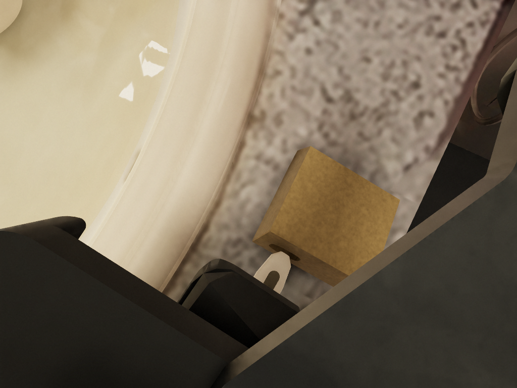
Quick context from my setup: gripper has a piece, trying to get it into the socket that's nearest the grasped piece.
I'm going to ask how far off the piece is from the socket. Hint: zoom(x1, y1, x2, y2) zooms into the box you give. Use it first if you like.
zoom(240, 190, 340, 290)
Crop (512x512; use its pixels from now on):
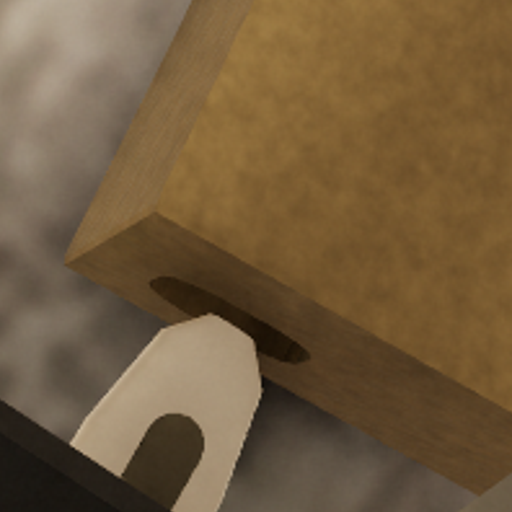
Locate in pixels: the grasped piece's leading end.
(230, 327)
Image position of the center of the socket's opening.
(229, 320)
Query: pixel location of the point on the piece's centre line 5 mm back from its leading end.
(198, 382)
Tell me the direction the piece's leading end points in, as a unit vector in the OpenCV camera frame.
[0.52, -0.81, 0.26]
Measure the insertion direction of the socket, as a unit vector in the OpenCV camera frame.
[0.43, -0.82, 0.37]
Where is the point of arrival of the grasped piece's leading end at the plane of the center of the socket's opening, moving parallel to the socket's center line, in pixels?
(243, 300)
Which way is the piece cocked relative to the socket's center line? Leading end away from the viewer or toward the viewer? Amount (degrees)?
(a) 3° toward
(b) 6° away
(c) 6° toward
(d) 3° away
c
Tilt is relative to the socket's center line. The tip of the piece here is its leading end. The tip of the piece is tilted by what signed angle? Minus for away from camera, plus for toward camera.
+6°
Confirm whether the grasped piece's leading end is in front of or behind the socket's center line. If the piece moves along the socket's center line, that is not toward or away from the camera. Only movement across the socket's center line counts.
in front
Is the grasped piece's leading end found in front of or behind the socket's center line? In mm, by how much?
7.3 mm in front
